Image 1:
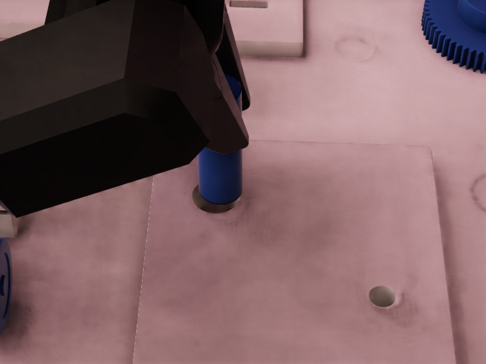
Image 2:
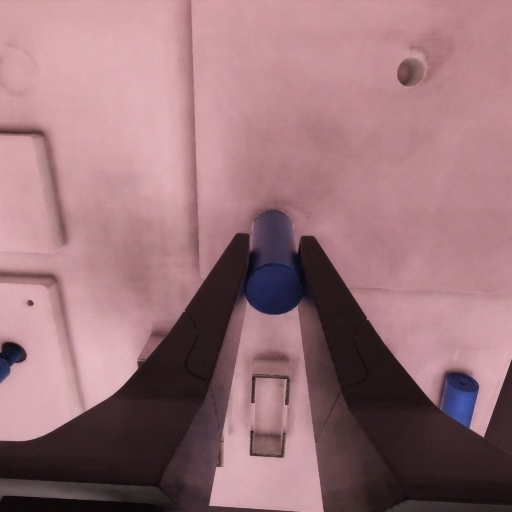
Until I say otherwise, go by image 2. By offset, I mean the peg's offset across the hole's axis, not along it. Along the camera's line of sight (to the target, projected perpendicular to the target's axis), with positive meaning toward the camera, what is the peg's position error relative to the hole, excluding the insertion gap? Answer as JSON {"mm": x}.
{"mm": 2}
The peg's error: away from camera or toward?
Toward the camera.
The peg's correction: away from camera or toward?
Away from the camera.
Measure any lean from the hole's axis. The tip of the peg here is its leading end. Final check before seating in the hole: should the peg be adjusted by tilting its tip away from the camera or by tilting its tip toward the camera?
It should be adjusted by tilting its tip 1.6° away from the camera.
